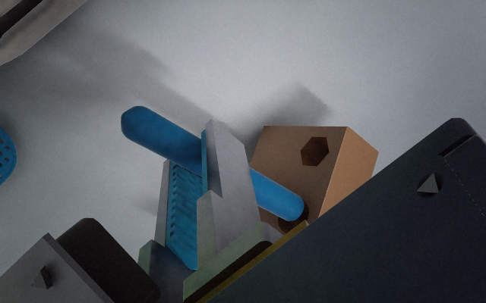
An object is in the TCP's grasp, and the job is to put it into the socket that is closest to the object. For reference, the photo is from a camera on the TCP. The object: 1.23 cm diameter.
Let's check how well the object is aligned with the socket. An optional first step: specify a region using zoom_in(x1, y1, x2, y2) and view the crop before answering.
zoom_in(230, 160, 330, 260)
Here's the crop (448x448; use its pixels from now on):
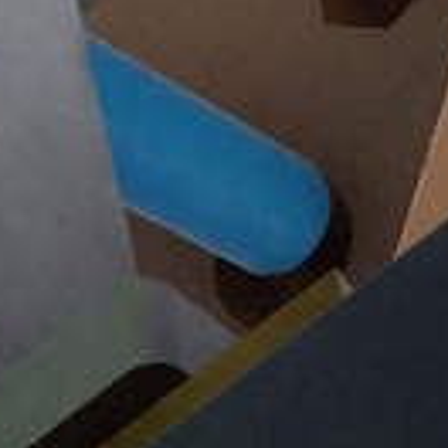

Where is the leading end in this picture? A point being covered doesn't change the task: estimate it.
(280, 216)

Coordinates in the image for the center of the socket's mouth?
(281, 249)

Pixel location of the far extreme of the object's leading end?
(240, 193)

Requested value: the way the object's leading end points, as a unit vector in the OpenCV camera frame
[0.64, 0.39, 0.66]

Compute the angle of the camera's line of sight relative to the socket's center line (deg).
43°

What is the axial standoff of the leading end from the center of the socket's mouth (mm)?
1.1 mm

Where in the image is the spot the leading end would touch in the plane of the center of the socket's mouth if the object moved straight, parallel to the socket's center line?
(287, 220)

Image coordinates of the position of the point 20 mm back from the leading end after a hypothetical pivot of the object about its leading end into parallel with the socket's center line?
(153, 141)

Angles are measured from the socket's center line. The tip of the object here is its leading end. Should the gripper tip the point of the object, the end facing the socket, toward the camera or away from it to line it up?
Toward the camera

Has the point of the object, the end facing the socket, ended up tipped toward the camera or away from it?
Away from it

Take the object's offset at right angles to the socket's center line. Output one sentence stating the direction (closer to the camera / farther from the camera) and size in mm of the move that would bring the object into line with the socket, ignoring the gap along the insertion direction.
Move it 1.3 mm closer to the camera.

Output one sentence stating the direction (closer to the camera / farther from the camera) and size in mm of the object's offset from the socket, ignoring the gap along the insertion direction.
The object is 1.3 mm farther from the camera.

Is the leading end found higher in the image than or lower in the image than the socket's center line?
Higher

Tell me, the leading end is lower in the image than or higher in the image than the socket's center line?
Higher

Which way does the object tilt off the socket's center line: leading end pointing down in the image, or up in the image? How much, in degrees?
Up, 1°
